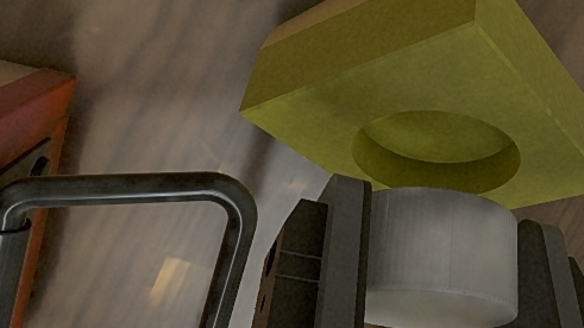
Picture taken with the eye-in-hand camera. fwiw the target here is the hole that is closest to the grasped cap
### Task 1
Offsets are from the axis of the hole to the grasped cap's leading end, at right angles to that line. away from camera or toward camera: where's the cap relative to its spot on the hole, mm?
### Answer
toward camera, 13.1 mm
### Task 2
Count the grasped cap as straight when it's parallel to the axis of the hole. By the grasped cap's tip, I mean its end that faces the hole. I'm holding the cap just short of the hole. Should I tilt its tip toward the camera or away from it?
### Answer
Away from the camera.
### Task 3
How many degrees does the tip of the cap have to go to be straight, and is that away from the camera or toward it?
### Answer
4°, away from the camera
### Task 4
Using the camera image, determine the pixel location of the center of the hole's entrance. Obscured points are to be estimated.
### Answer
(435,158)
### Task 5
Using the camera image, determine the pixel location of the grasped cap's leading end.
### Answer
(429,221)
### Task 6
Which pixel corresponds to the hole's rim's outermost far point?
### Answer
(432,197)
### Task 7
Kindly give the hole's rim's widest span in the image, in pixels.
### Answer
170 px
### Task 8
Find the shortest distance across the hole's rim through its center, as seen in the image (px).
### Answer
86 px
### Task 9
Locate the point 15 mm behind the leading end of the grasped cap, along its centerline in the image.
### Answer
(424,294)
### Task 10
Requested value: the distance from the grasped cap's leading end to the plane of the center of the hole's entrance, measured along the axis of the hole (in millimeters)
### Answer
22.6 mm
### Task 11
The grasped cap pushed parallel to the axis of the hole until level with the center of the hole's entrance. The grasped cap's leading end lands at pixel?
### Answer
(437,130)
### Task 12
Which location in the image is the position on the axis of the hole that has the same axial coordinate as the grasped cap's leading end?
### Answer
(427,245)
